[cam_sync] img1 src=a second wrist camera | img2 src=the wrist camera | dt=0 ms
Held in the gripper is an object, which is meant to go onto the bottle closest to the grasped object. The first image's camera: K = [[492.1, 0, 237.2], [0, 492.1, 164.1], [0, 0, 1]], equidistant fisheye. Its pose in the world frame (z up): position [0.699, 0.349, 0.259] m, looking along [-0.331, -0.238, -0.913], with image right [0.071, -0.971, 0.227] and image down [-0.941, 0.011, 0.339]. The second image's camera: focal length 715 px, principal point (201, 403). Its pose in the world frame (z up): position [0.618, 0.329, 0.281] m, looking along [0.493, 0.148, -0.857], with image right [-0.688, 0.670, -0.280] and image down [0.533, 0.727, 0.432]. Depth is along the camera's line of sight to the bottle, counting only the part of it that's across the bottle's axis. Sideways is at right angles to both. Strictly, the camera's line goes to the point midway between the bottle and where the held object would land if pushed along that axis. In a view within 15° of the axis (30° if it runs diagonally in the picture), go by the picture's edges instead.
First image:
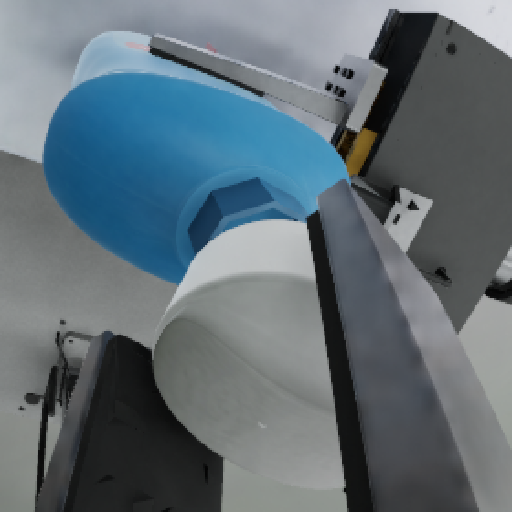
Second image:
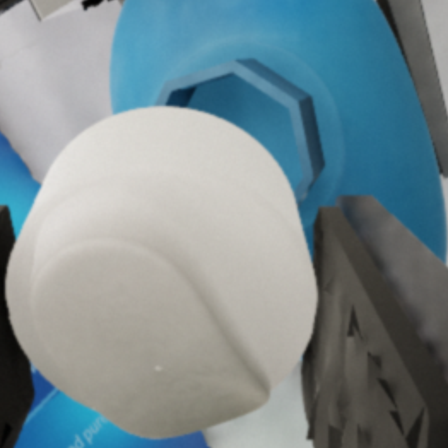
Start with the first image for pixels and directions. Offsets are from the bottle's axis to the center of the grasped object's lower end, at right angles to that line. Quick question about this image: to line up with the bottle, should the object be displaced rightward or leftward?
It should be displaced rightward.
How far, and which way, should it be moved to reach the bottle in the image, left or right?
1.1 mm right
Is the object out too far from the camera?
No
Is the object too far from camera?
No
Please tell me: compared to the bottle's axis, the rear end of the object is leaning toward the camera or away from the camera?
Toward
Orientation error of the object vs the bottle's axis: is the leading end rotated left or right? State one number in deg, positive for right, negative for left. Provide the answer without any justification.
19
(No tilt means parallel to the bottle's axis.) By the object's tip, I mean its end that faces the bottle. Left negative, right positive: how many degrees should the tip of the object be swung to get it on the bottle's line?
-19°
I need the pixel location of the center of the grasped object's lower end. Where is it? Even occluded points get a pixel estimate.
(279, 309)
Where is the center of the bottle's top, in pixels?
(261, 261)
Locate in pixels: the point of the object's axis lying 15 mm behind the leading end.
(270, 374)
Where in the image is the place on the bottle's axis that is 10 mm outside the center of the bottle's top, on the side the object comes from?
(276, 288)
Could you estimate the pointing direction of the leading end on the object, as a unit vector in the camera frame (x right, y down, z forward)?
[0.15, -0.32, 0.93]
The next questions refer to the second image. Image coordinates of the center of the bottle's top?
(221, 163)
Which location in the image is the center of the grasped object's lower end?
(168, 239)
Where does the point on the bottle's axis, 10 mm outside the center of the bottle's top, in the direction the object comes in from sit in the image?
(202, 174)
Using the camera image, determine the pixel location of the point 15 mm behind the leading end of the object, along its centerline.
(162, 311)
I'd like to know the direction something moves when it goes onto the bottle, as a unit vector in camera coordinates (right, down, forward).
[0.28, -0.43, 0.86]
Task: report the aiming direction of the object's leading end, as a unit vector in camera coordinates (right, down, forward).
[0.01, -0.67, 0.74]
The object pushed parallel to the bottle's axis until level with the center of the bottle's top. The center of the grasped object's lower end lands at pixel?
(216, 204)
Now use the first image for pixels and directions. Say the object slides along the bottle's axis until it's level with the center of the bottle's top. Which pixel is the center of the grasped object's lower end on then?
(245, 242)
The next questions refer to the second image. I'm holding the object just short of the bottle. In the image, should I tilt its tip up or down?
Down
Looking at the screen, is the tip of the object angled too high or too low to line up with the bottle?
Too high
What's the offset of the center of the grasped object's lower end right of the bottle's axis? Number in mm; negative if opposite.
-0.7
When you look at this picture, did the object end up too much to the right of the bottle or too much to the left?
left
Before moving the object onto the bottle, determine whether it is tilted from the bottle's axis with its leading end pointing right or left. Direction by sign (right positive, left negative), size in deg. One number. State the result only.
-15
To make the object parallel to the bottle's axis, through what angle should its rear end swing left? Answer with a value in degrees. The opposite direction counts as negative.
15
